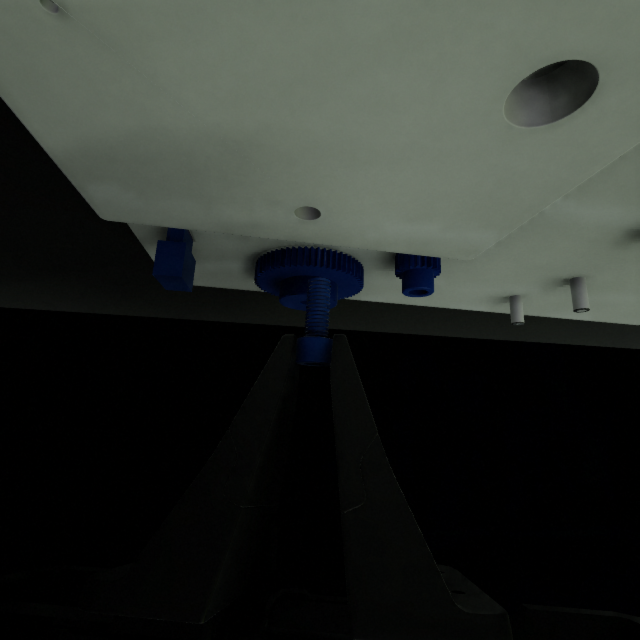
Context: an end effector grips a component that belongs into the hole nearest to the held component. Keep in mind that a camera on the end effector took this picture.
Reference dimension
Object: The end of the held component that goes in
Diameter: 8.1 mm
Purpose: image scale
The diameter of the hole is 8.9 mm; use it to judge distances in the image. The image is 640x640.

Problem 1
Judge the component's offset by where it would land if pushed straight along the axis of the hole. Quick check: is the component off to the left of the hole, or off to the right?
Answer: It's off to the right.
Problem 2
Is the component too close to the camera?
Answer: No.
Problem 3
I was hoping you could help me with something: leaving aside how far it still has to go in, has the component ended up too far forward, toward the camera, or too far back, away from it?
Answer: back
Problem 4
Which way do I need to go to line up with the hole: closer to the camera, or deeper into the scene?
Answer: Closer to the camera.
